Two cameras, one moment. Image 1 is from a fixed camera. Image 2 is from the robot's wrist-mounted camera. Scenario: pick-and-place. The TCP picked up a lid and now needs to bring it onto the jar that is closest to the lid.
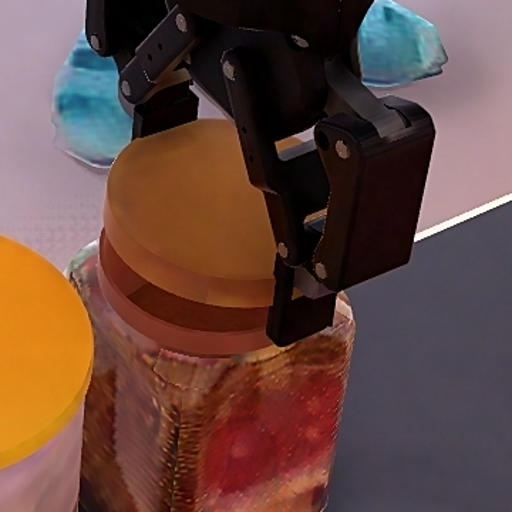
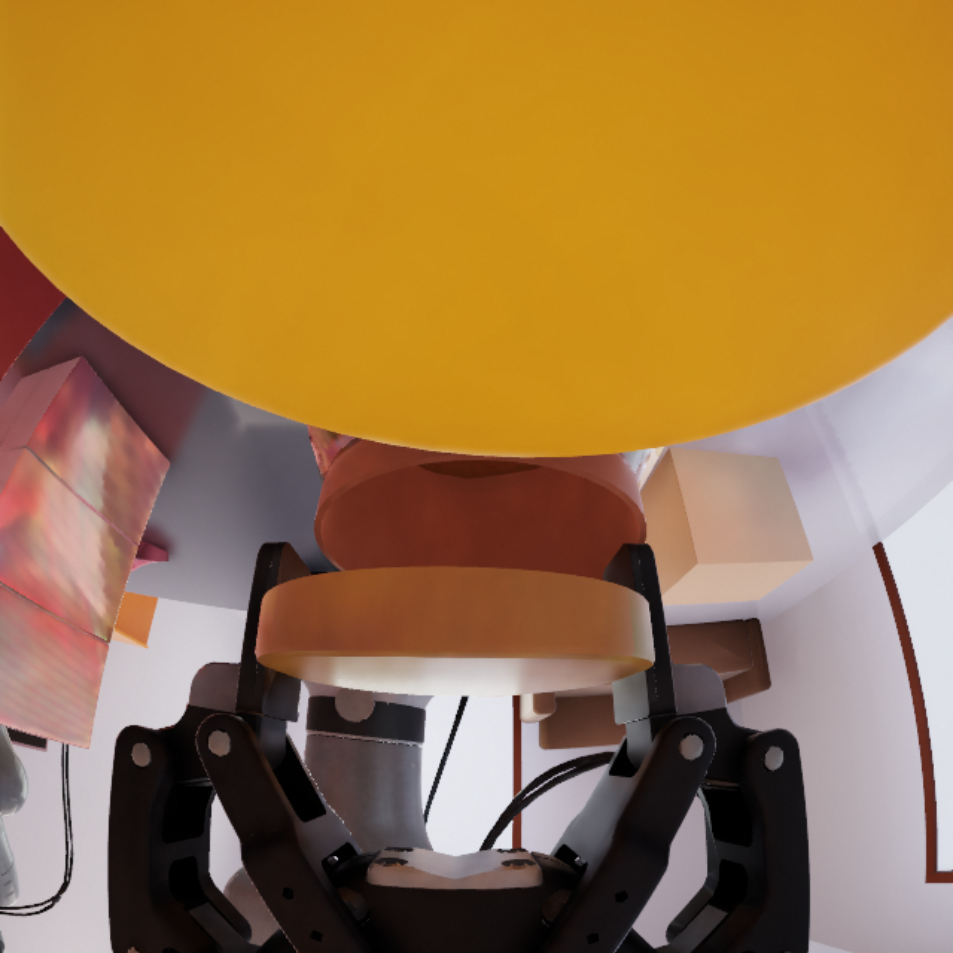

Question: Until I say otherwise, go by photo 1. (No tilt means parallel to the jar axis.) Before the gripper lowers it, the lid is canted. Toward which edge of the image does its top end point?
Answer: Right

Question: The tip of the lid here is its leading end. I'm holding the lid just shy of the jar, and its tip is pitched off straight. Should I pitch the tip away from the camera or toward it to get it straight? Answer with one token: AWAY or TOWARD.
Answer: AWAY

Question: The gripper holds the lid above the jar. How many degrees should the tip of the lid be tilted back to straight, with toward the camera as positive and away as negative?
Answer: -4°

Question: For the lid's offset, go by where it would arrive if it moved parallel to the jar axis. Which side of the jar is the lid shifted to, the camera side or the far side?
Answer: The camera side, 3.7 mm.

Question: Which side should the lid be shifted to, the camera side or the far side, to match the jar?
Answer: The far side, 3.7 mm.

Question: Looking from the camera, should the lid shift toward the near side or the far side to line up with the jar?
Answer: Far side

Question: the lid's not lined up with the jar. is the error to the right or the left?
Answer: to the right

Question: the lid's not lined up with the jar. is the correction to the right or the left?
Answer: to the left
